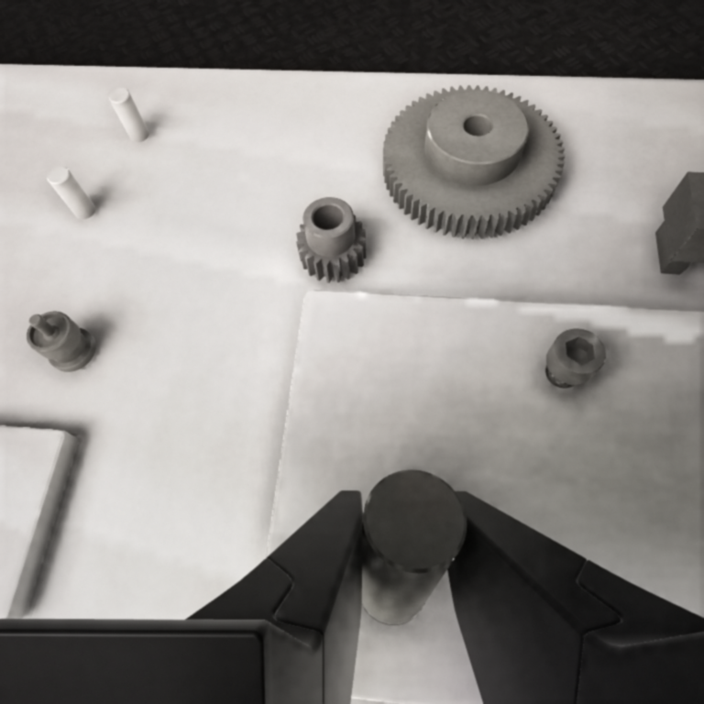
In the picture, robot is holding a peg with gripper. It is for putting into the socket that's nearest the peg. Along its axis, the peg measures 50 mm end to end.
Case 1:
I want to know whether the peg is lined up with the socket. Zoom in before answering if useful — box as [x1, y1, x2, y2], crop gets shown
[310, 450, 500, 640]
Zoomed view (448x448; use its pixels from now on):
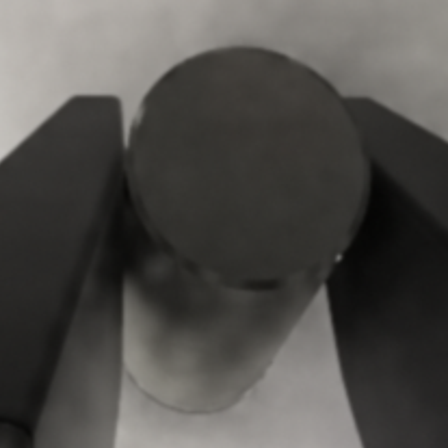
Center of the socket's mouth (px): (195, 319)
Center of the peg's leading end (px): (194, 318)
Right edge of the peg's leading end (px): (277, 319)
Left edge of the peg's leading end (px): (112, 317)
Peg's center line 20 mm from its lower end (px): (211, 268)

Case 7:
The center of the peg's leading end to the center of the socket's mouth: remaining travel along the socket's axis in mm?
Hard to tell from nearly end-on: roughly 0 to 9 mm. A side view would settle it.
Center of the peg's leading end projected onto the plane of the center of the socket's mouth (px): (193, 319)

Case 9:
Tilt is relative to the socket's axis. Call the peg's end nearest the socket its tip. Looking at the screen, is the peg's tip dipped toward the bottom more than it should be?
Yes

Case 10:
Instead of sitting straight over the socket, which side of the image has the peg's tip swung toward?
Left
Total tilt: 10 degrees
